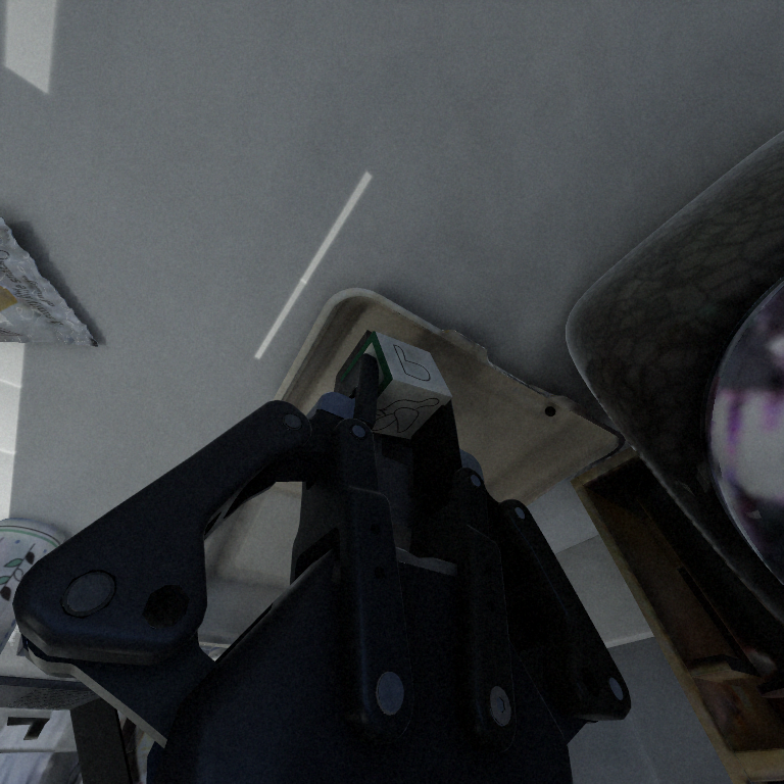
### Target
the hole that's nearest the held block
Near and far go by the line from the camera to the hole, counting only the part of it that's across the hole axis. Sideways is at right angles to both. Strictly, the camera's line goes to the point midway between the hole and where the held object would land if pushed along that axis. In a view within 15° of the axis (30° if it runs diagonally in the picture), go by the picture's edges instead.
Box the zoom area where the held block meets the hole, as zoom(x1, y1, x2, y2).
zoom(280, 290, 570, 580)
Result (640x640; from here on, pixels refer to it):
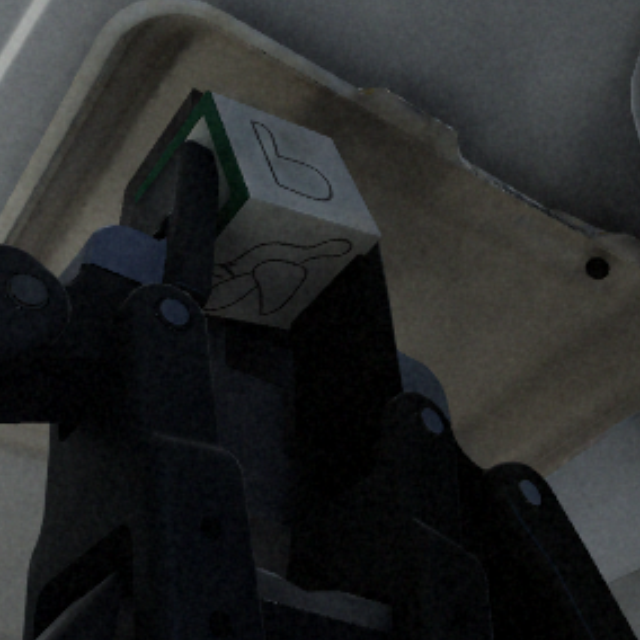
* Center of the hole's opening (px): (289, 335)
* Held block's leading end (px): (212, 263)
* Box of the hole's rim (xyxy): [224, 257, 359, 419]
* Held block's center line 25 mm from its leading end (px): (279, 178)
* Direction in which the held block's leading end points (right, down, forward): [-0.54, 0.67, 0.52]
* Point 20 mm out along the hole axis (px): (348, 277)
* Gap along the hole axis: 0.35 cm
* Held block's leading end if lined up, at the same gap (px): (299, 325)
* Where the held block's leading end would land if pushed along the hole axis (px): (203, 274)

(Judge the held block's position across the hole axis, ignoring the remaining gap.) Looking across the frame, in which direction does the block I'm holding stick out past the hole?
To the left.

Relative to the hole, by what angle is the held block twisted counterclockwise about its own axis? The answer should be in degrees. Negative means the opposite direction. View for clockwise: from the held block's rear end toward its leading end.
15

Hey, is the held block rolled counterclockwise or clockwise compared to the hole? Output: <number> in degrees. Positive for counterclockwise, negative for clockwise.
15

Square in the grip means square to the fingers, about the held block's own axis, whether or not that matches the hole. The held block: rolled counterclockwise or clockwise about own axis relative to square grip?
Counterclockwise
